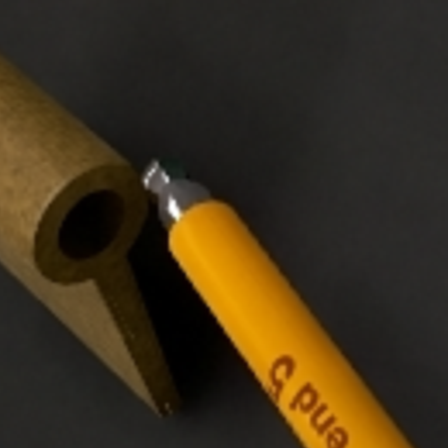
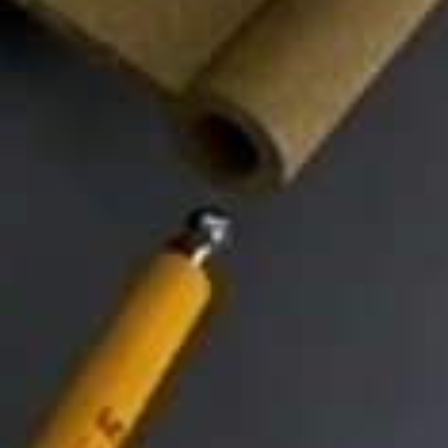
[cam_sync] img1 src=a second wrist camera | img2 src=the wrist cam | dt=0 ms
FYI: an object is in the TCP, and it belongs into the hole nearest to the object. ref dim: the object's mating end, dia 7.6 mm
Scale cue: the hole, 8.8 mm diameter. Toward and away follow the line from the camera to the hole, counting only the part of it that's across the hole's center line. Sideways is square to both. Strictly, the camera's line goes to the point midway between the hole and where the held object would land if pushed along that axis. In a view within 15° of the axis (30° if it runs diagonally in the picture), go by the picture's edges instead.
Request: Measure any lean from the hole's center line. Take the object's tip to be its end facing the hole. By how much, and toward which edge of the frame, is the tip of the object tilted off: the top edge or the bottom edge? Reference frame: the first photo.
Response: 10° toward the top edge
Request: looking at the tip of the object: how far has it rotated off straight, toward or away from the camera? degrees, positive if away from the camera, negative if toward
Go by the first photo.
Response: +10°
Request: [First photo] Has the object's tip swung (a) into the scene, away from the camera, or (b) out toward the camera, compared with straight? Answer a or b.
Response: a
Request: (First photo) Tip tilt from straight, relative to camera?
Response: 10° away from the camera.
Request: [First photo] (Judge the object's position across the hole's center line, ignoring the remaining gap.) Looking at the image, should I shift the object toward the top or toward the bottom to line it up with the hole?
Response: Shift it toward the bottom of the image.
